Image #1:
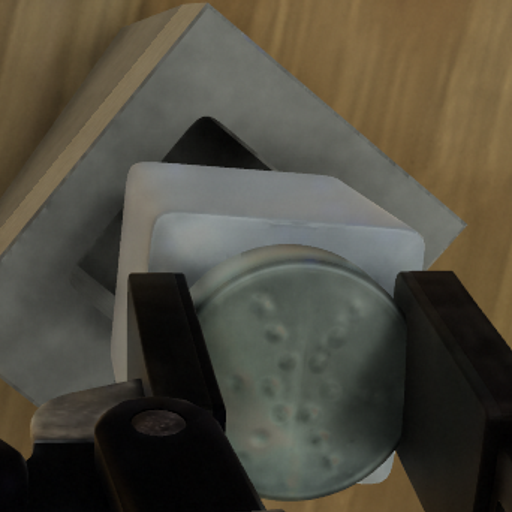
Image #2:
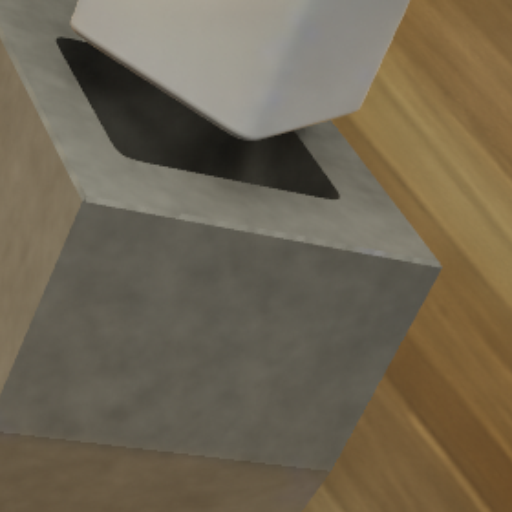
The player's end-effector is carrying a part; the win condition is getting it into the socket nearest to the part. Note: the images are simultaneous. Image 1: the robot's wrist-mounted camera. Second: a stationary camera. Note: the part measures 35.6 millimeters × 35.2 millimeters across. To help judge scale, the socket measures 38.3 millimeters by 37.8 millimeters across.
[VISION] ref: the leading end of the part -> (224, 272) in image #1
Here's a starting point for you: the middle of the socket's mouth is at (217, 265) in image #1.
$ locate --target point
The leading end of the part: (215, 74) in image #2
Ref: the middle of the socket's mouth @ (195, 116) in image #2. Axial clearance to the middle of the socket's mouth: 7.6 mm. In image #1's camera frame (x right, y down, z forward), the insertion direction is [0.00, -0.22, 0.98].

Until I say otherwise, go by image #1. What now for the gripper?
Twist the part 35 degrees clockwise, as seen from its tail end. Then push it straight in.

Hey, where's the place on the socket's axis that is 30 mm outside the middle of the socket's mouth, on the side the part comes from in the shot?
(242, 301)

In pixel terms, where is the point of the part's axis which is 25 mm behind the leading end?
(246, 306)

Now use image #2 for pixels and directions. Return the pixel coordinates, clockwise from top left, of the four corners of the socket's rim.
(51, 33), (258, 81), (346, 202), (119, 157)

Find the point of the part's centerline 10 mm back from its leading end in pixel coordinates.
(239, 16)

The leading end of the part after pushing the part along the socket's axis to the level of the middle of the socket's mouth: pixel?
(196, 117)

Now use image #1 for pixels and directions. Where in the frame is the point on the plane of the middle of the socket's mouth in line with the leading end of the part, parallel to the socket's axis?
(218, 263)

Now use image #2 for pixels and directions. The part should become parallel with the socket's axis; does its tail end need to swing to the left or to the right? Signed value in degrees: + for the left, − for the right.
-1

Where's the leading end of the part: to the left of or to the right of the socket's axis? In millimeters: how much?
0.2 mm right

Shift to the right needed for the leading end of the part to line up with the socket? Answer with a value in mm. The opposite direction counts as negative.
-0.2
